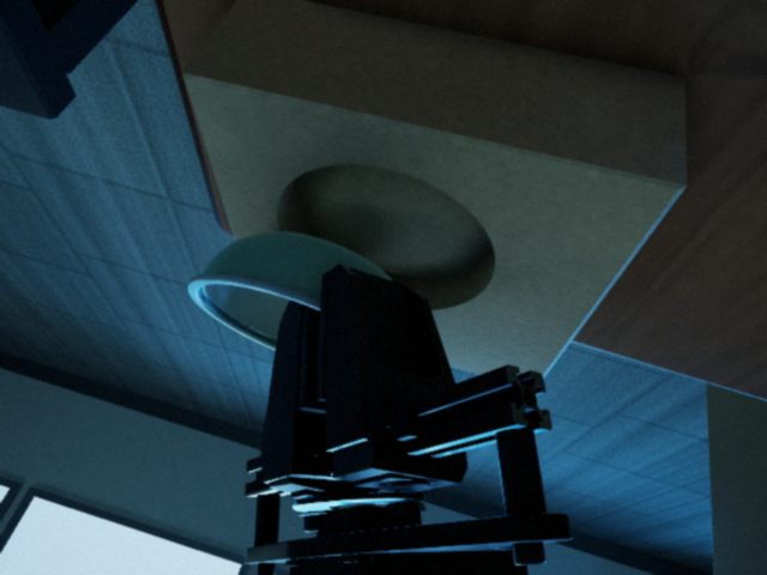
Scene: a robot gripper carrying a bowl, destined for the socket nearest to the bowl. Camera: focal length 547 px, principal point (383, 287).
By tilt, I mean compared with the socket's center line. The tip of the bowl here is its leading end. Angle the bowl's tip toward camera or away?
away
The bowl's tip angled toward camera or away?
toward
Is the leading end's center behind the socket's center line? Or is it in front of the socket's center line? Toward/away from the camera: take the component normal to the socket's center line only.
behind
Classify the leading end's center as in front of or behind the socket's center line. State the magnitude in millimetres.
12.9 mm behind
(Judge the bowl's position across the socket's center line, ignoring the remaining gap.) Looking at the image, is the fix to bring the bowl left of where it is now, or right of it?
The fix is to bring it right.
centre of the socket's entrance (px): (382, 248)
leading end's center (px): (328, 267)
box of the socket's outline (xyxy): [277, 164, 495, 310]
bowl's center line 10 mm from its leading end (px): (317, 295)
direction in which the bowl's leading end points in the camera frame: [0.32, -0.88, 0.36]
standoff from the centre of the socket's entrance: 5.4 mm
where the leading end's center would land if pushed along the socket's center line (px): (334, 254)
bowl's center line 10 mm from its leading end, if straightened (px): (318, 293)
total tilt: 10°
